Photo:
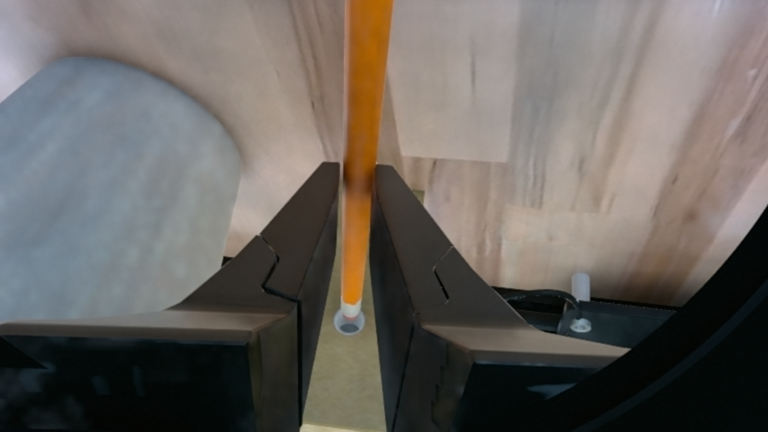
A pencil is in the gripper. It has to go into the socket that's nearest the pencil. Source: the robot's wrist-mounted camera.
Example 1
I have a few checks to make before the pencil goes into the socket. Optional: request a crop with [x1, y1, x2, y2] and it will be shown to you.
[290, 260, 390, 360]
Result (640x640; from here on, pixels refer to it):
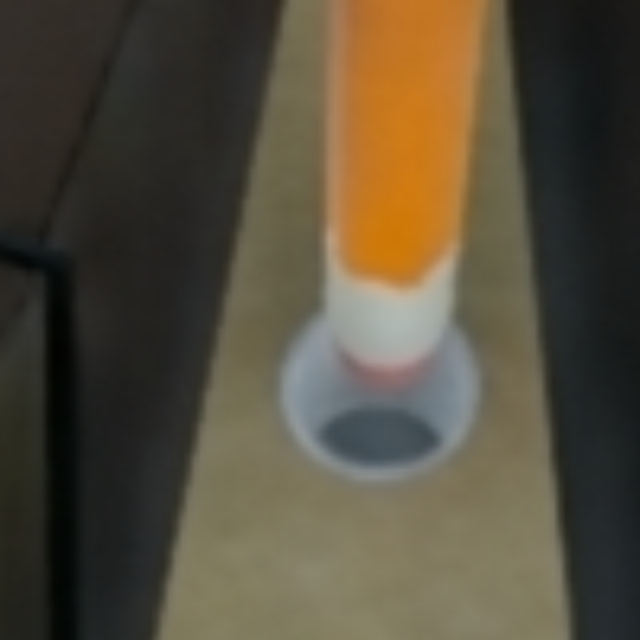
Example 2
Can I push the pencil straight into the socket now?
No. Tilt the pencil's back end 4 degrees away from the viewer, pivoting on its leading end. Shift the pencil 1.7 mm toward the viewer. Then slide it straight in.
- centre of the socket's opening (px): (380, 385)
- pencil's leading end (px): (386, 339)
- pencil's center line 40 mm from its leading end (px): (402, 83)
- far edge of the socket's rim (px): (384, 302)
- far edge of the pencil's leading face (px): (388, 289)
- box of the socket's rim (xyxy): [291, 303, 468, 469]
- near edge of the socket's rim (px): (376, 469)
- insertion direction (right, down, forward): [-0.07, 0.54, 0.84]
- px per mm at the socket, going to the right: 16.8
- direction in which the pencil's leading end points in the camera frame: [-0.07, 0.47, 0.88]
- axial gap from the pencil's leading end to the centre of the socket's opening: 2.8 mm
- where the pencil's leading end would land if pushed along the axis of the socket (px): (385, 358)
